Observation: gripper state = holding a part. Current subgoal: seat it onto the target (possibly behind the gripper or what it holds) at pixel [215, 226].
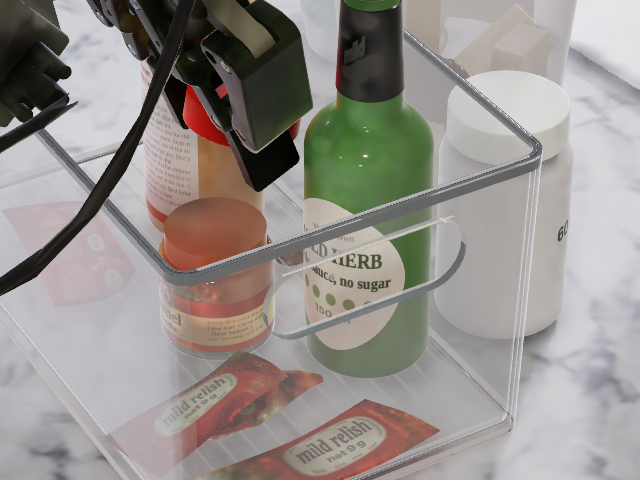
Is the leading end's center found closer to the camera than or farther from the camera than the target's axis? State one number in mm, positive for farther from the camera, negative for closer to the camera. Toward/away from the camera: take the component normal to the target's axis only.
11
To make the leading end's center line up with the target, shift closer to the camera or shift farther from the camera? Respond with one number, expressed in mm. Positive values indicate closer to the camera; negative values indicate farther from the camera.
11
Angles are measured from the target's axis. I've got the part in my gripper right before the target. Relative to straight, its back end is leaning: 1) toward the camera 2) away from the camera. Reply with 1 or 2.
2
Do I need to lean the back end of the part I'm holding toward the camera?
Yes.
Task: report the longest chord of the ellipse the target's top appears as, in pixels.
104 px
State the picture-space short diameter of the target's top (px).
60 px
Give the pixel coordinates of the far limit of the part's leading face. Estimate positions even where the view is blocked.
(239, 96)
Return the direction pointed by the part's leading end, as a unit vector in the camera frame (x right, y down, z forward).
[-0.15, 0.86, 0.48]
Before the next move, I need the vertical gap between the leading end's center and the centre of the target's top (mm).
40 mm
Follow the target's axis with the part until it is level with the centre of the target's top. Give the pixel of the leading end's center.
(242, 208)
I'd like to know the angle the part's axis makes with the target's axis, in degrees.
11°
